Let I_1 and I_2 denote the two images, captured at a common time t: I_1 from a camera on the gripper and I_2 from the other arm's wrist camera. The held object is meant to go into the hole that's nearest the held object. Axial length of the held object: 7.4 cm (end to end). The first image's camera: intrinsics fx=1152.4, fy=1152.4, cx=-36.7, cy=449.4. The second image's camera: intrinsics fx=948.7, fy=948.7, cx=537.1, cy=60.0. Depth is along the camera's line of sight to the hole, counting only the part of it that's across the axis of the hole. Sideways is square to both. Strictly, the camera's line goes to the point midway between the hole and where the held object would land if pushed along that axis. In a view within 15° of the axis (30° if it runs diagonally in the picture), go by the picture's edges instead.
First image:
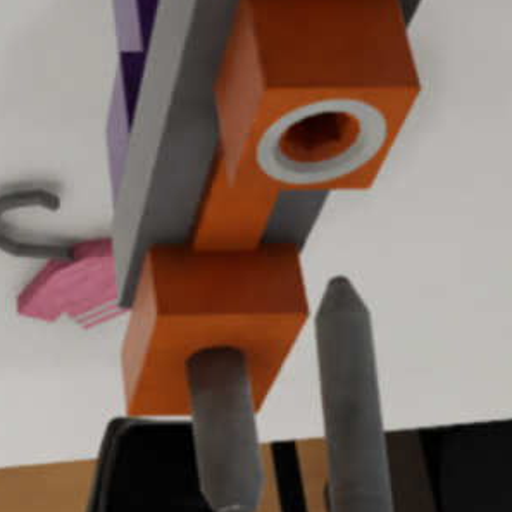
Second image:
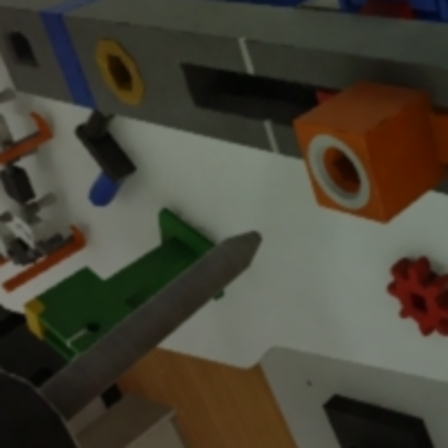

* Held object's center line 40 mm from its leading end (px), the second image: (40, 415)
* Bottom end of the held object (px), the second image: (258, 235)
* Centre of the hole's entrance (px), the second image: (338, 172)
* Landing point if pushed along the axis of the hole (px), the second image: (342, 177)
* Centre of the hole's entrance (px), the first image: (320, 143)
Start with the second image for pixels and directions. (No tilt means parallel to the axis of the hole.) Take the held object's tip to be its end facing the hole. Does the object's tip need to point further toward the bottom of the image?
Yes
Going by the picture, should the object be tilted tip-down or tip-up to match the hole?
tip-down
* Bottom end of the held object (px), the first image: (338, 279)
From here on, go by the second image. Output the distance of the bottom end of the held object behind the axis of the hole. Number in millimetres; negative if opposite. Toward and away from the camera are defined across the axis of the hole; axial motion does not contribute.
-0.1
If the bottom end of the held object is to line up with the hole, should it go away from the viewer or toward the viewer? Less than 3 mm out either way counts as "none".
none
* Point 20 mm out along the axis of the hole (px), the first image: (349, 283)
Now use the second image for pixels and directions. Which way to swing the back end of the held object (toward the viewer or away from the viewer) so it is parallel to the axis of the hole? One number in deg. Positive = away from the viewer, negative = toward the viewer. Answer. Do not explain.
1
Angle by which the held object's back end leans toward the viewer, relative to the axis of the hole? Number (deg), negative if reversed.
1
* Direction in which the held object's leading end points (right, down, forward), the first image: [0.03, -0.93, 0.38]
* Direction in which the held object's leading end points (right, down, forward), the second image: [0.51, -0.46, 0.73]
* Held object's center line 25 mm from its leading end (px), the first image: (359, 486)
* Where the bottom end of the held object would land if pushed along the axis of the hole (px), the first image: (311, 147)
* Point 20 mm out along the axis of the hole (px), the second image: (249, 232)
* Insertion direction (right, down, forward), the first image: [-0.03, -0.90, 0.43]
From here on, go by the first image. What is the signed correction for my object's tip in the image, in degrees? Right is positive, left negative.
-5°
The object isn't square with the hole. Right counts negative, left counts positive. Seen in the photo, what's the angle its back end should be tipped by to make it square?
-5°
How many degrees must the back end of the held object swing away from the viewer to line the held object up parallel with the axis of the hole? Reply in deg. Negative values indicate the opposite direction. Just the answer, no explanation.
-2
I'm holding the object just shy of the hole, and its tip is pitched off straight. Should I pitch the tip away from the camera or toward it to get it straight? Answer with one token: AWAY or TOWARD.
AWAY
